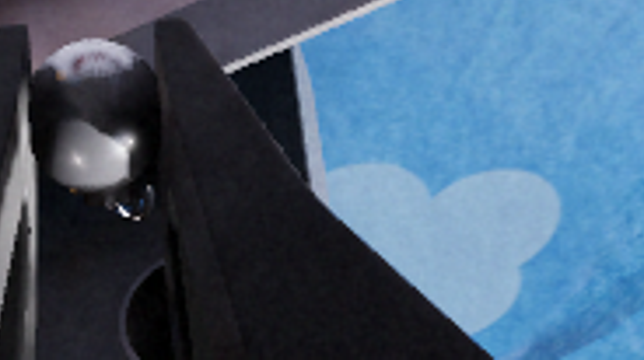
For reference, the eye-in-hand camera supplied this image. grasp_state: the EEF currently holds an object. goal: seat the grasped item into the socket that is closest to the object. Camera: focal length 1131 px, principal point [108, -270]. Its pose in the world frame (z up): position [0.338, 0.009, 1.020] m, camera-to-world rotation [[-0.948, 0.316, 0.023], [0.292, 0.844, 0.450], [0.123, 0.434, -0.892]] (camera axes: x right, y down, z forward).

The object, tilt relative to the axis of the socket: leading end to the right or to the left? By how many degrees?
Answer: left, 1°
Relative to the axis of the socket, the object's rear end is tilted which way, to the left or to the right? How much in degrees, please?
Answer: right, 1°
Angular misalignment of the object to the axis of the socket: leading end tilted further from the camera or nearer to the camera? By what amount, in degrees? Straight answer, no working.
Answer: further, 4°
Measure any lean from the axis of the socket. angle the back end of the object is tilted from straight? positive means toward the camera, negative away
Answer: +4°
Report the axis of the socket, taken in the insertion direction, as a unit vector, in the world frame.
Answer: [0.00, 1.00, 0.00]
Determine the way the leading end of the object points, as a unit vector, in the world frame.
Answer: [0.02, 1.00, -0.07]
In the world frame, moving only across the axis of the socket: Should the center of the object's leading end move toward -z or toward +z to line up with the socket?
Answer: -z
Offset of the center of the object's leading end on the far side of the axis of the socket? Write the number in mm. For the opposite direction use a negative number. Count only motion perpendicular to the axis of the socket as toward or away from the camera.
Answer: -9.7
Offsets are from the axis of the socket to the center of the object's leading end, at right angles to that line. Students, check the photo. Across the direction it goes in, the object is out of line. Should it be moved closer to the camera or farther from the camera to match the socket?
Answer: Farther
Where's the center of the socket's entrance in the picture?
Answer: [183, 312]
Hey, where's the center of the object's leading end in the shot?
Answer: [137, 218]
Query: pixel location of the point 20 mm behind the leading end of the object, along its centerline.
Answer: [83, 87]
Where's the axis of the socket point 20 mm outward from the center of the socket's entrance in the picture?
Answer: [136, 202]
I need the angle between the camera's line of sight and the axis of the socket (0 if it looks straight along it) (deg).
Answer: 37°
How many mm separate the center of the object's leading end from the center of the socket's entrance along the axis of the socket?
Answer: 28.8 mm
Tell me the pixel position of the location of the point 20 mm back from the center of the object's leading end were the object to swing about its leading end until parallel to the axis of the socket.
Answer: [76, 78]
